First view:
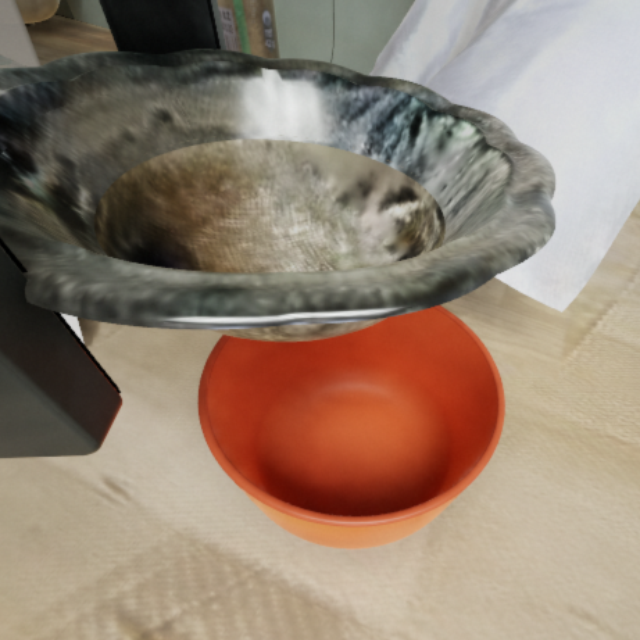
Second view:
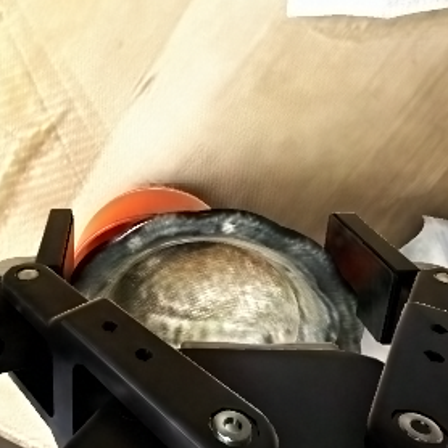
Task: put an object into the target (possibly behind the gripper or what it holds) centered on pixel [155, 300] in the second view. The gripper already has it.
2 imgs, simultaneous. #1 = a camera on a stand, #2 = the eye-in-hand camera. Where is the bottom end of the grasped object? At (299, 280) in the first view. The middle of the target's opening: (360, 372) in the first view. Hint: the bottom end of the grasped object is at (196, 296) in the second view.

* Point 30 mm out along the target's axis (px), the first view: (365, 263)
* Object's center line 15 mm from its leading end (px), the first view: (290, 212)
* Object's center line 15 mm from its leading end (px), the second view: (200, 323)
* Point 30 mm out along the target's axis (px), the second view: (156, 352)
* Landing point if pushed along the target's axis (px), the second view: (192, 272)
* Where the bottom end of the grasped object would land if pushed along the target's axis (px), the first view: (306, 333)

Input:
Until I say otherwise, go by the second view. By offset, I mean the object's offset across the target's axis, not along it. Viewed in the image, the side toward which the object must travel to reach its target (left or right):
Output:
Left

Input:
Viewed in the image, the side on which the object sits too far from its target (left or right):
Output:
Right

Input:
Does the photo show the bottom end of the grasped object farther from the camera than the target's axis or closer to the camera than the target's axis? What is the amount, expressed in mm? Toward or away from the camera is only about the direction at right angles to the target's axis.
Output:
12.0 mm closer

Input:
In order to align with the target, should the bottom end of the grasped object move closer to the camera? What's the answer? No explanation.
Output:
No

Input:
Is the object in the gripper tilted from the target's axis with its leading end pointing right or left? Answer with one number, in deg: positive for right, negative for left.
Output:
0
